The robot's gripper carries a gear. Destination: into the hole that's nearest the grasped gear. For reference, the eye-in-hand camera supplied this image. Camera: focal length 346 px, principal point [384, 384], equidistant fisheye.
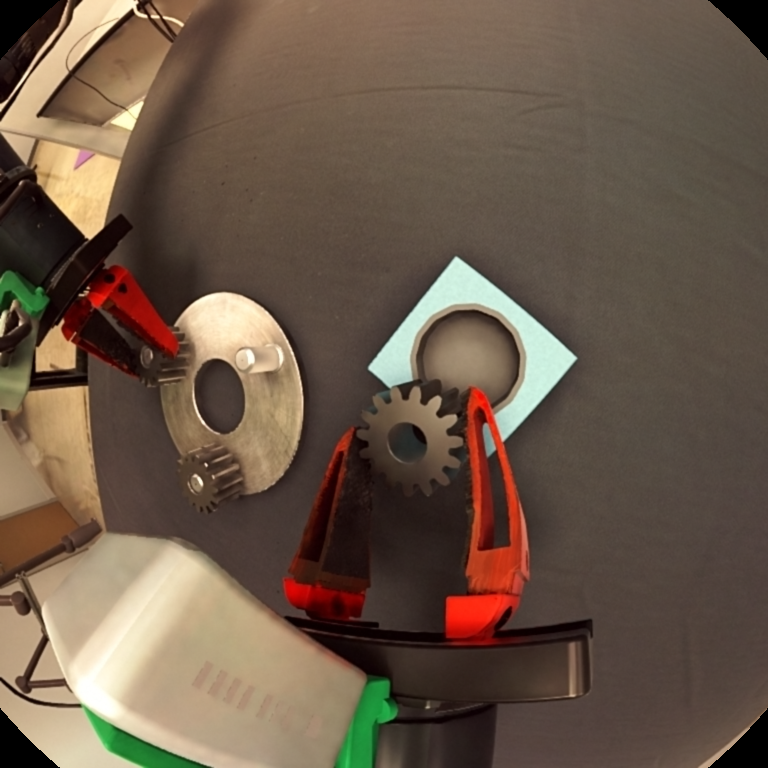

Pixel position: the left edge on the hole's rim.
[415, 361]
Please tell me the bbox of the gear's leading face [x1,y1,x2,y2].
[384, 378, 477, 474]
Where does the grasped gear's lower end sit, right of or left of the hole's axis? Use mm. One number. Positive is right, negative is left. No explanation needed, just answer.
-14.9
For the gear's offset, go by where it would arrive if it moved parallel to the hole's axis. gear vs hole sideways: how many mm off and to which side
14.9 mm, left
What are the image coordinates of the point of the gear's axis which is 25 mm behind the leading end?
[406, 443]
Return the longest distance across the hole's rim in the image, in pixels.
105 px
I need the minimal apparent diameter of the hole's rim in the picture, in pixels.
103 px
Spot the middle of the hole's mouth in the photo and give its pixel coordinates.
[467, 362]
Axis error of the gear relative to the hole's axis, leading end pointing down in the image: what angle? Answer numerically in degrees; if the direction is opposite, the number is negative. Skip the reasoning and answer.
0
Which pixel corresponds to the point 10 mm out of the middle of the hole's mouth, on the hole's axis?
[465, 363]
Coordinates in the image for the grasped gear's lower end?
[429, 427]
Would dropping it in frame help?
No
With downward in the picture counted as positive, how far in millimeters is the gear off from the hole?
+27.8 mm
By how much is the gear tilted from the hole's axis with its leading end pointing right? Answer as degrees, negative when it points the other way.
8
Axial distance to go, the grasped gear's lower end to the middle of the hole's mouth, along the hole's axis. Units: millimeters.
Hard to tell when looking along the axis: about 0 to 9 mm. A look from the side would help.
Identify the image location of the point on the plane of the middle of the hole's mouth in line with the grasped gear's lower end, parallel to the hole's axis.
[431, 424]
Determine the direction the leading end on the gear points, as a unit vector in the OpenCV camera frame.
[0.44, -0.11, 0.89]
